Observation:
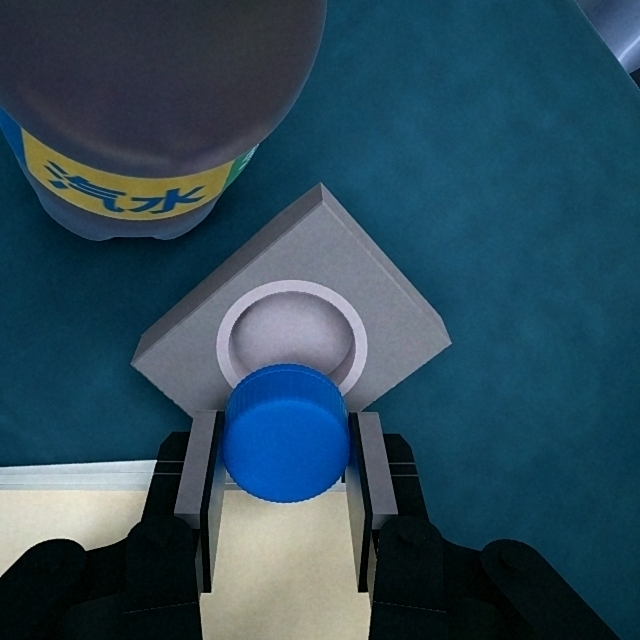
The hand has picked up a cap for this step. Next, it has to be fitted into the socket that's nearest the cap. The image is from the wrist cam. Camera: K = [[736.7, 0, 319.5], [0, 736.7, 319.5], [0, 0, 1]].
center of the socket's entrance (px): (292, 349)
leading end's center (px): (286, 416)
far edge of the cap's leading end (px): (285, 465)
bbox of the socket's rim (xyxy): [228, 291, 355, 403]
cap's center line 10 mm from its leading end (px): (286, 438)
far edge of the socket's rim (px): (291, 404)
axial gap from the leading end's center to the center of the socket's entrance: 4.0 mm
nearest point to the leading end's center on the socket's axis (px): (292, 357)
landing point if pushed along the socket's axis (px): (286, 407)
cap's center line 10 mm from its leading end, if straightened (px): (285, 438)

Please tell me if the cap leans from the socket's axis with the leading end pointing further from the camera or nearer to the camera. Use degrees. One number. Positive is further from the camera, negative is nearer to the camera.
0

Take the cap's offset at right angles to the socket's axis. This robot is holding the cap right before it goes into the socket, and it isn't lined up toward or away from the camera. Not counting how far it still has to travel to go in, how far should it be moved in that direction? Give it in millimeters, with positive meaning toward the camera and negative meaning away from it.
+17.0 mm

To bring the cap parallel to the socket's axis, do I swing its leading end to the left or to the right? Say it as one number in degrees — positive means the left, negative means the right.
-1
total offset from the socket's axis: 17.1 mm
